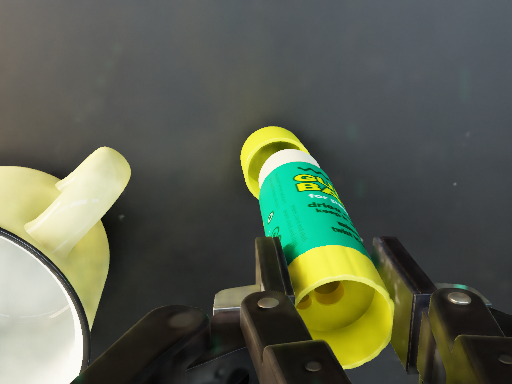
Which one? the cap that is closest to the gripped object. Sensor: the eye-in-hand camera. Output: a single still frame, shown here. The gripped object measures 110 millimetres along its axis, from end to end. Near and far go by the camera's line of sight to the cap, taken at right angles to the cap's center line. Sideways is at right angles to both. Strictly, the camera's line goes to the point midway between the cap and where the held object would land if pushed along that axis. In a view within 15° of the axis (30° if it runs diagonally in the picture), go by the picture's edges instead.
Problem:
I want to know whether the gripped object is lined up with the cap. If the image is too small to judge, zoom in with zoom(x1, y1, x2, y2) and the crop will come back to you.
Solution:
zoom(200, 80, 410, 290)
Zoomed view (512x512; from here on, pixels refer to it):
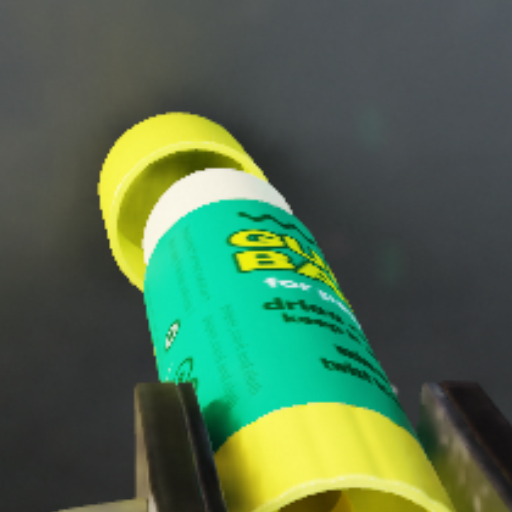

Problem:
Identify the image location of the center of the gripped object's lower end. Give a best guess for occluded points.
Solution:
[216, 233]

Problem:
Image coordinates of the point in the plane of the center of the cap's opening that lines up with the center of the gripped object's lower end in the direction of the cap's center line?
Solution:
[215, 230]

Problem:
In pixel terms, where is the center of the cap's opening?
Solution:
[193, 224]

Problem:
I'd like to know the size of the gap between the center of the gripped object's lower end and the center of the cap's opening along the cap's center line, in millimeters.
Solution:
2.0 mm

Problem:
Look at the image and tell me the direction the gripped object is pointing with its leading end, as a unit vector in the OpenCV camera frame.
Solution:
[-0.07, -0.38, 0.92]

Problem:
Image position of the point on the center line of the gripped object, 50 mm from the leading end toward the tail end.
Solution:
[258, 354]

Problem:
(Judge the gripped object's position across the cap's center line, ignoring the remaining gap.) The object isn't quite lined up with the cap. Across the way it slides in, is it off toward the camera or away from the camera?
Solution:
away

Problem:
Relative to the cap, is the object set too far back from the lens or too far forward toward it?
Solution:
Too far back from the lens, 2.8 mm.

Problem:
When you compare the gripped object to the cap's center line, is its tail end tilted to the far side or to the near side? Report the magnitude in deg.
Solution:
Far side, 4°

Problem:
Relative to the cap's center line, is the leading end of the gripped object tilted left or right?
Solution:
Right

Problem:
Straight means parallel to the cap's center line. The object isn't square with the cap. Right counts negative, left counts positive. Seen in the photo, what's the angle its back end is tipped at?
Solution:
3°
